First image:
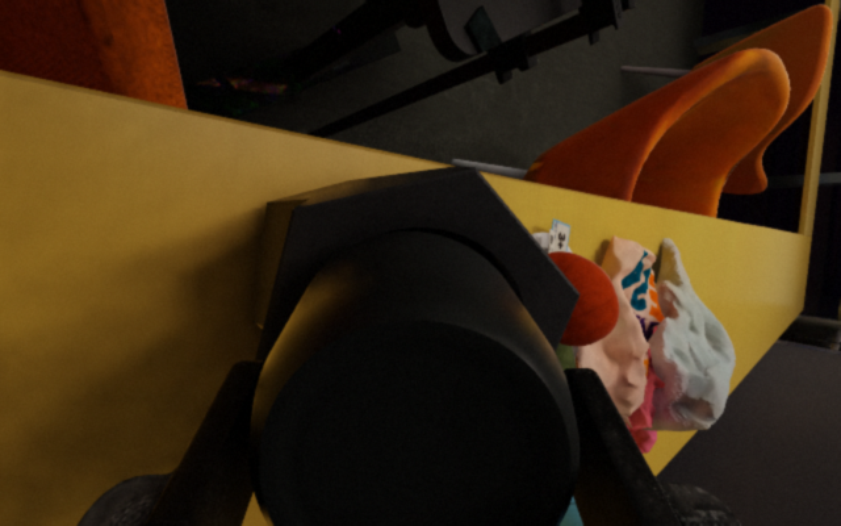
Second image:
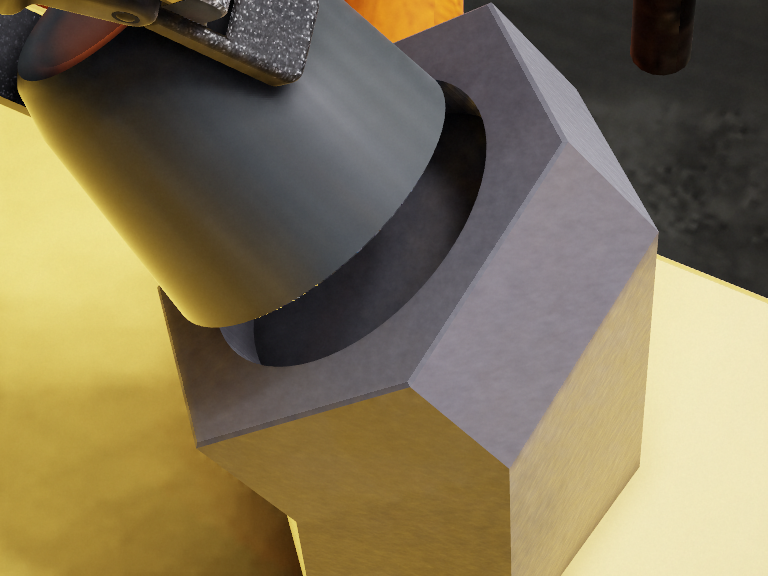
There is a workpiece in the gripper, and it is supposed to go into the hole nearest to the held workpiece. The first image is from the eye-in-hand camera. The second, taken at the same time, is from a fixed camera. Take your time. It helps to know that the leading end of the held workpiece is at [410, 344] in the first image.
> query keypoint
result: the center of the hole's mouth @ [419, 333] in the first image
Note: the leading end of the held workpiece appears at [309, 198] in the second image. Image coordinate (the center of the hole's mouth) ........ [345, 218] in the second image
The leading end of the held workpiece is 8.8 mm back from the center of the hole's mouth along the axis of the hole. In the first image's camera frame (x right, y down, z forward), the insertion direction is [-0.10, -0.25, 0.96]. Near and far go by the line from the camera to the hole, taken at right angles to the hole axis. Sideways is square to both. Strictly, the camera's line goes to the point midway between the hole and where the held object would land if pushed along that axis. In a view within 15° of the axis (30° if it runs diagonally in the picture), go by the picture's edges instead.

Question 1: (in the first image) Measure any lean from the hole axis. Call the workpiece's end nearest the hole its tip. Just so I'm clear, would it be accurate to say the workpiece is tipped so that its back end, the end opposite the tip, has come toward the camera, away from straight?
Yes
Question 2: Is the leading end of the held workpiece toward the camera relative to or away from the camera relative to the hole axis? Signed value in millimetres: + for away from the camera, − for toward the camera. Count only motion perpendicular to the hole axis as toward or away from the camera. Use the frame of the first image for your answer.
-0.9
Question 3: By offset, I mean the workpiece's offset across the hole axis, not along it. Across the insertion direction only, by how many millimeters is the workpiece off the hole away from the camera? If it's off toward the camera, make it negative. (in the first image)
-0.9 mm
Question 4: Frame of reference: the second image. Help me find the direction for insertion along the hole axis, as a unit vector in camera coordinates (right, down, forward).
[0.62, 0.54, 0.57]
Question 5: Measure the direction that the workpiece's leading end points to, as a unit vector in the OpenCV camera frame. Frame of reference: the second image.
[0.62, 0.65, 0.45]
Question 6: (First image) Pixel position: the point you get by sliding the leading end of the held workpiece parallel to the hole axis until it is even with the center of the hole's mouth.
[408, 333]
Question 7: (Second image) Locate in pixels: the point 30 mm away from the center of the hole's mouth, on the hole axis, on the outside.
[260, 144]
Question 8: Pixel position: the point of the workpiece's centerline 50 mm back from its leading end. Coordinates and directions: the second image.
[166, 47]
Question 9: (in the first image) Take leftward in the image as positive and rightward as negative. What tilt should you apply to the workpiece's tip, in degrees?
3°
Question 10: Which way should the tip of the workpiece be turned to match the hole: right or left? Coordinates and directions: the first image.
Left
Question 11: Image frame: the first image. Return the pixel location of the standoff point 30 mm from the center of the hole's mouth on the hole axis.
[429, 376]
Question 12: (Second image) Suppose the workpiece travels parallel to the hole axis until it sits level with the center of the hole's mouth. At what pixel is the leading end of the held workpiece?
[333, 219]
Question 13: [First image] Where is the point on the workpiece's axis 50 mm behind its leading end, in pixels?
[411, 414]
